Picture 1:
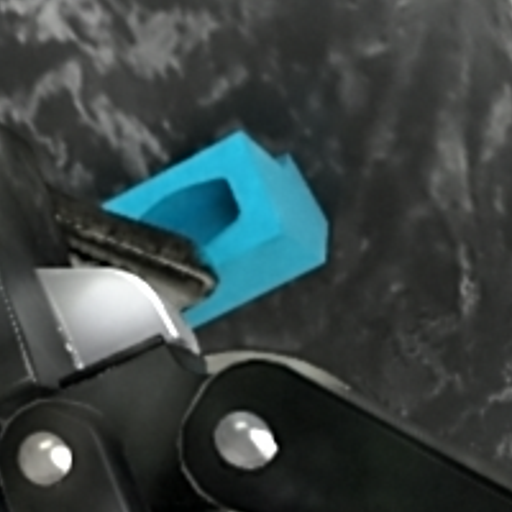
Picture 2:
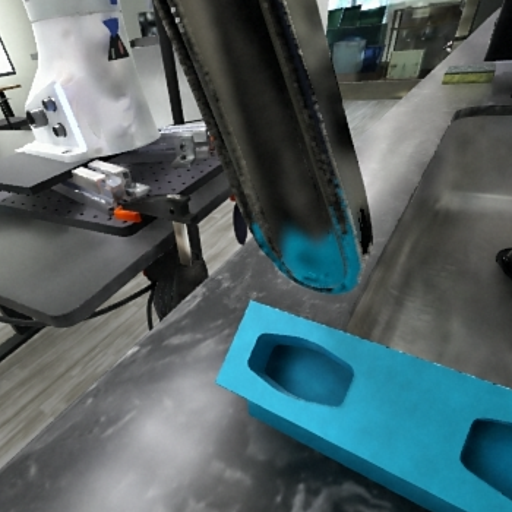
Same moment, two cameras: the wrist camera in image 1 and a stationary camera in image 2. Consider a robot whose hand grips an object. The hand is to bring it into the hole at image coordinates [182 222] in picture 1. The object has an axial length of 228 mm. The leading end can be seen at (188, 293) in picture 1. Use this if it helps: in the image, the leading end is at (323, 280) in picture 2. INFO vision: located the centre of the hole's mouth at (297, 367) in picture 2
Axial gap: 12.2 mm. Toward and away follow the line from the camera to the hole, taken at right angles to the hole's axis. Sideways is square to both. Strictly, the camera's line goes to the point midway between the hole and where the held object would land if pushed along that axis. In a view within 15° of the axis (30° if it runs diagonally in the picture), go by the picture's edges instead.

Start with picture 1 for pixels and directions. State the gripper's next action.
Tilt the object's rear end 4° away from the camera, pivoting on its leading end. Shift the object 12.6 mm up in the image and 15.9 mm away from the camera. Then slide it straight in.
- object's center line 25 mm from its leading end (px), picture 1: (141, 269)
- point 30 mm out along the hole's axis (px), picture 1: (119, 183)
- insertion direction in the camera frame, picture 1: [0.39, 0.42, 0.82]
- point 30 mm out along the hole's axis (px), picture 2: (266, 347)
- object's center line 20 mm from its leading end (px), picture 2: (307, 231)
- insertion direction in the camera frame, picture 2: [0.40, 0.24, 0.88]
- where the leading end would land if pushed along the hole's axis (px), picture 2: (328, 296)
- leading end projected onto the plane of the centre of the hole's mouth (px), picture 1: (212, 304)
